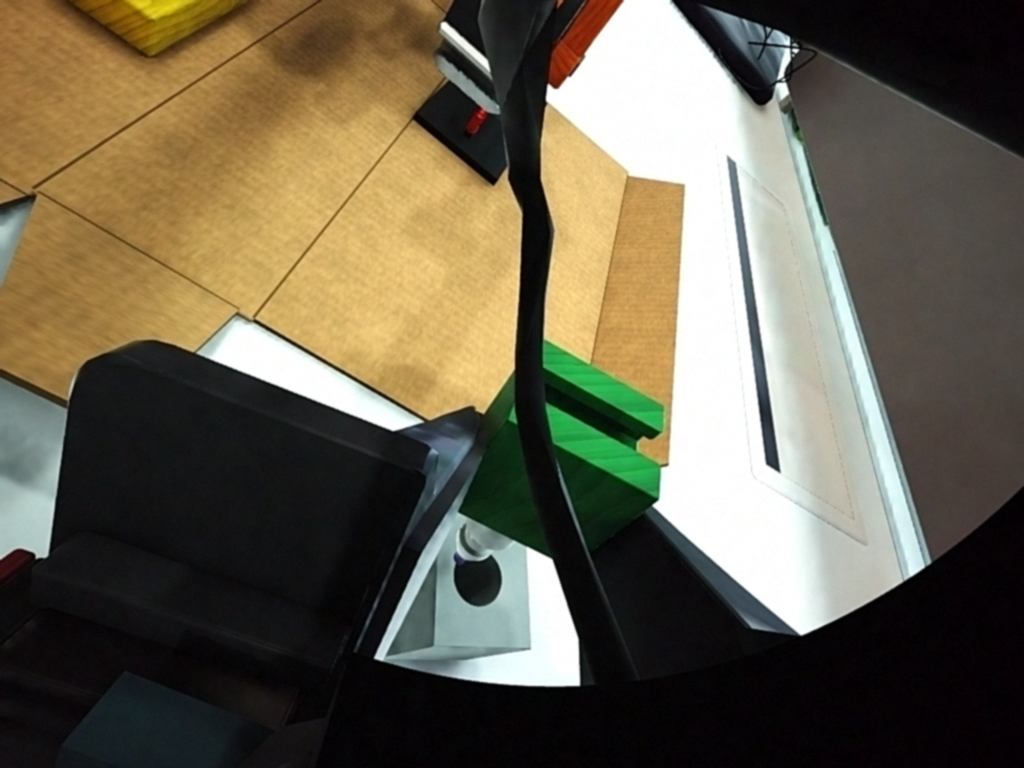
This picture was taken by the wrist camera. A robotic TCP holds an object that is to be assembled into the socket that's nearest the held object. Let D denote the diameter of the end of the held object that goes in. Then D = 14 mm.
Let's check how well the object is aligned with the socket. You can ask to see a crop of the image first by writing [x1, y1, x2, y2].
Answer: [380, 410, 650, 680]
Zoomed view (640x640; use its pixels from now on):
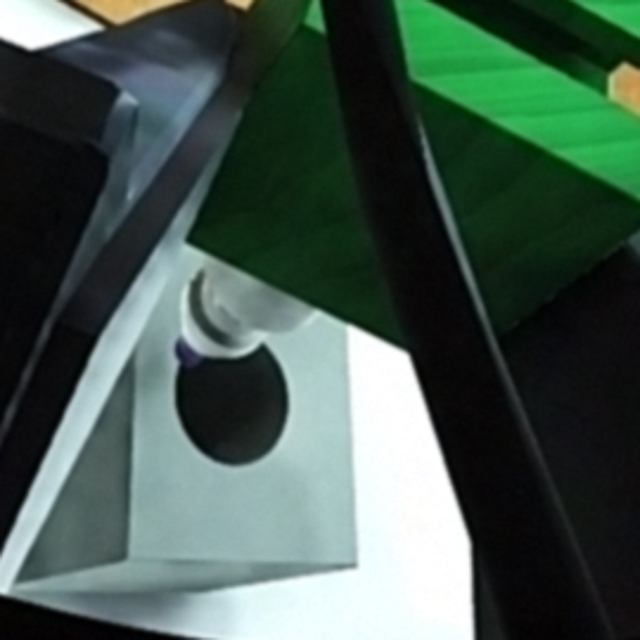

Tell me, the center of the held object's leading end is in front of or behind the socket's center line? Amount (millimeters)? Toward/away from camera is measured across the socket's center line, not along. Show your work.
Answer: Leading end at [184, 355], socket at [233, 395]
Gap along the axis ≈ 3.1 mm
Pushed straight in, it lands at [171, 360]
Its miss has a component of 47.6 px toward the viewer
Scale that way ≈ 7.43 px/mm
Offset = 47.6 / 7.43 = 6.4 mm
Final answer: 6.4 mm in front

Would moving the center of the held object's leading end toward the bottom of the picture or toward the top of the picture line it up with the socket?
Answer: Down

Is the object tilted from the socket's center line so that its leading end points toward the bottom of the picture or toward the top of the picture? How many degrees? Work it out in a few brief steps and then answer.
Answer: Leading end at [184, 355]
50 mm back along its center line: [385, 138]
If it were straight, that would be at [462, 236]
The difference has a component of 118.1 px toward the top of the picture
At about 11.62 px/mm, that's 118.1 / 11.62 = 10.2 mm
Its rear end leans asin(10.2 / 50) = 12° that way, so its leading end points toward the bottom of the picture
Final answer: 12 degrees down

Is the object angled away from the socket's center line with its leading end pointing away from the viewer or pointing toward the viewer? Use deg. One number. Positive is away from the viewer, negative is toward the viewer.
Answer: 4

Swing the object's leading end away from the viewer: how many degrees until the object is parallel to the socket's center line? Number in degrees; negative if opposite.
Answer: -4

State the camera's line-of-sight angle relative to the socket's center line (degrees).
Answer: 32

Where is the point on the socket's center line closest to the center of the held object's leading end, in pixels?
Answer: [246, 390]
